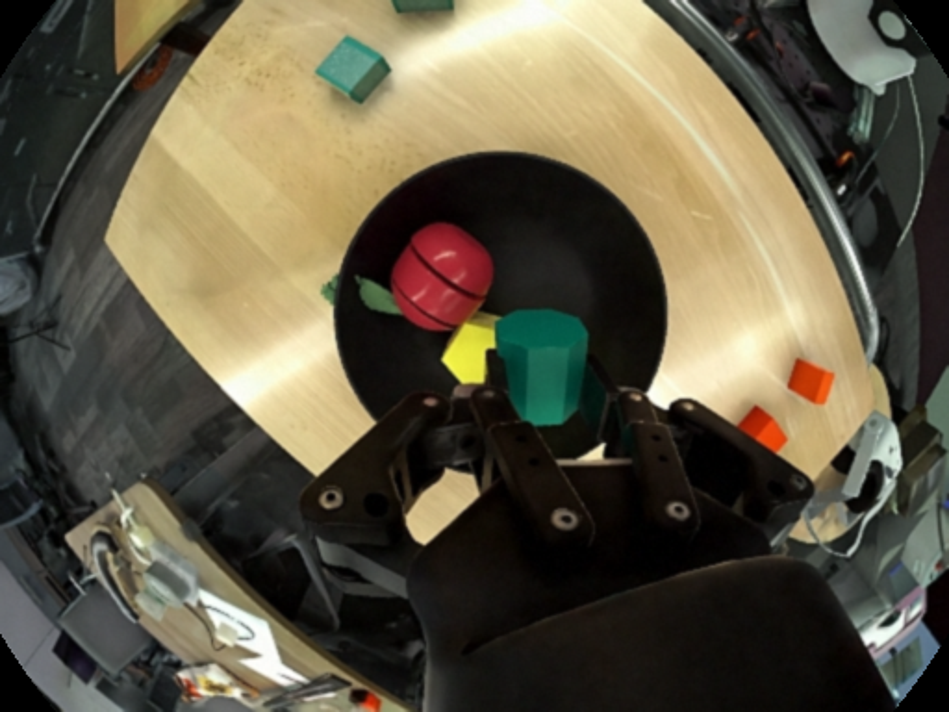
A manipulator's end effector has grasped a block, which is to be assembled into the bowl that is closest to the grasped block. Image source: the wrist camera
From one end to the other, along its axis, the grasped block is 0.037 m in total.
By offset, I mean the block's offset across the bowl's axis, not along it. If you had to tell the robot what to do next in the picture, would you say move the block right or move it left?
I'd say move it left.

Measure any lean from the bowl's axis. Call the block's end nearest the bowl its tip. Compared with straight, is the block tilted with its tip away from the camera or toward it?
It's tilted with its tip toward the camera.

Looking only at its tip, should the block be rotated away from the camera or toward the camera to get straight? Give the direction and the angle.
Away from the camera, 12°

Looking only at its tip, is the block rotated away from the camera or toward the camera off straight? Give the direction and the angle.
Toward the camera, 12°

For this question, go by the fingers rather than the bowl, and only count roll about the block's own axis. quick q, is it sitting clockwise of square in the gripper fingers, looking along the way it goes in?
no

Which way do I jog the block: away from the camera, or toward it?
toward

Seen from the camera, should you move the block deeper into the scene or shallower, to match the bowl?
Shallower
